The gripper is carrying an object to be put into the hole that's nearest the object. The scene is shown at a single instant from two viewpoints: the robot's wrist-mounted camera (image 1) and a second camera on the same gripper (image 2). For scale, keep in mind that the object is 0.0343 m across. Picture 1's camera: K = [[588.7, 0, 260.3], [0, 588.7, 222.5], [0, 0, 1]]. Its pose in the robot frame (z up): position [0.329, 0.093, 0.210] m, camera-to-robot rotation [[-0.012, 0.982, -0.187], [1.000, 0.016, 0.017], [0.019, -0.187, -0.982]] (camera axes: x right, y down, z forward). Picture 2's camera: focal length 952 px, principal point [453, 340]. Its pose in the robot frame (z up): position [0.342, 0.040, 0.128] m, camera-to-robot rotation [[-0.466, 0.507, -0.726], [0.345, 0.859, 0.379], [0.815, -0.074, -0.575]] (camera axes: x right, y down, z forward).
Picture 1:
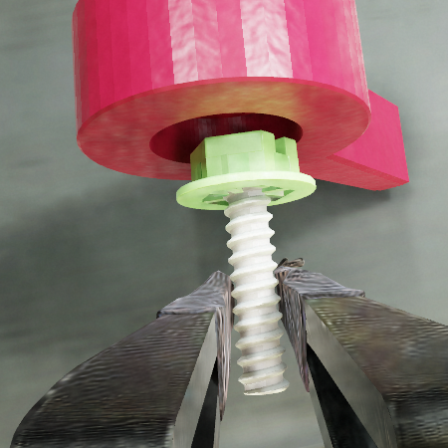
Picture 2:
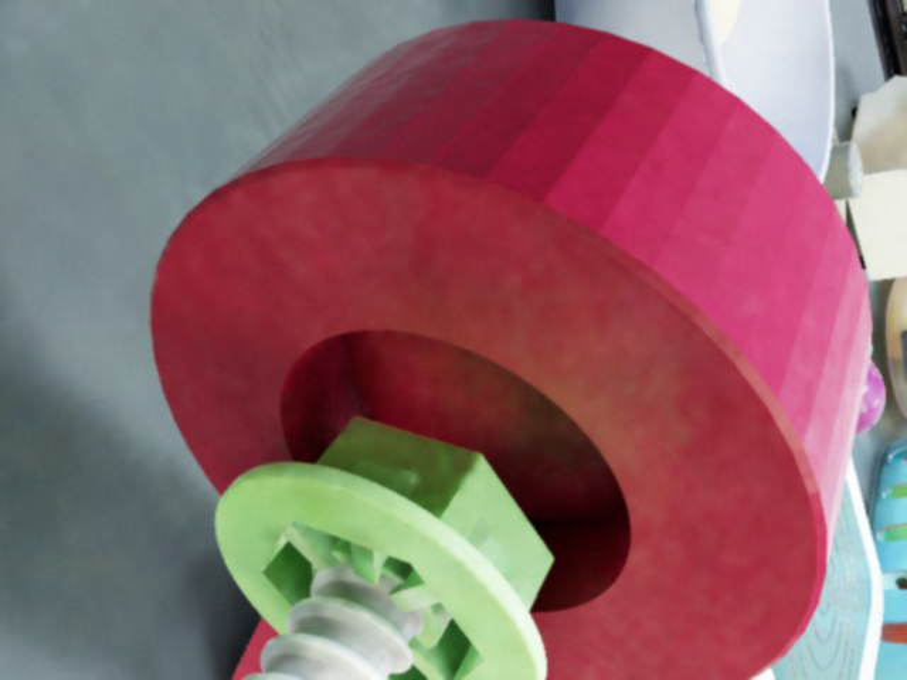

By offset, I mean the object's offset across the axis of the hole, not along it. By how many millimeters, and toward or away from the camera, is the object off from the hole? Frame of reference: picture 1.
3 mm away from the camera.
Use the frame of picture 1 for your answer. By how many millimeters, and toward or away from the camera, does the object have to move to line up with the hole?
3 mm toward the camera.
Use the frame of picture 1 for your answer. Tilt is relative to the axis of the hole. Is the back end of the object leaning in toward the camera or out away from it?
away
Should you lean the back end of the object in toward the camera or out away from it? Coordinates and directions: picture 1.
toward
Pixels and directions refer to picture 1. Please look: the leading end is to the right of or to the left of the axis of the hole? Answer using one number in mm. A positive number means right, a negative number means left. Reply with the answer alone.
4
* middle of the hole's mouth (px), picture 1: [226, 141]
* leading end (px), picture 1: [242, 146]
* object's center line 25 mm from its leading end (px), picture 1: [251, 245]
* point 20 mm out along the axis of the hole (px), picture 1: [234, 221]
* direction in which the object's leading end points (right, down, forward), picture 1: [-0.09, -0.98, 0.15]
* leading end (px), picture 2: [431, 513]
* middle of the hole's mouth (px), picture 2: [444, 484]
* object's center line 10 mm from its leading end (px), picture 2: [382, 590]
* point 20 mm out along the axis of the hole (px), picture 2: [341, 652]
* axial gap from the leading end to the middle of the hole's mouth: 1 mm
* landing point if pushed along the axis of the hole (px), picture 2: [434, 509]
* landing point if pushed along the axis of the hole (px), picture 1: [241, 144]
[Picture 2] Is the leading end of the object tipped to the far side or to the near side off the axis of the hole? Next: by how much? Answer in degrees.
near side, 1°
